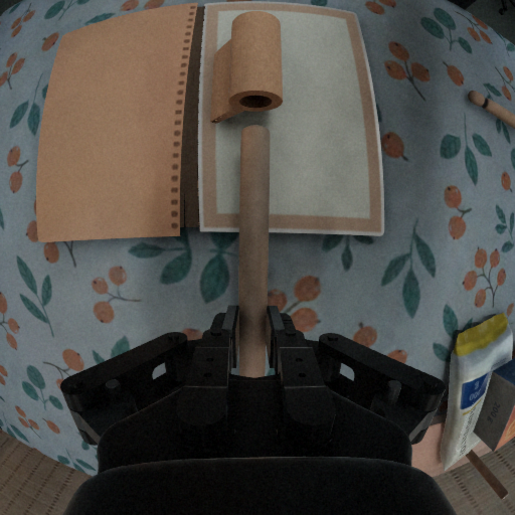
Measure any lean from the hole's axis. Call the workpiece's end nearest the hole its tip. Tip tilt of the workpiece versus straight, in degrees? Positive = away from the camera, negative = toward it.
+2°
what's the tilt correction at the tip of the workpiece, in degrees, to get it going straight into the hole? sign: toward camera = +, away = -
+2°
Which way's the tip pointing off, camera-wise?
Away from the camera.
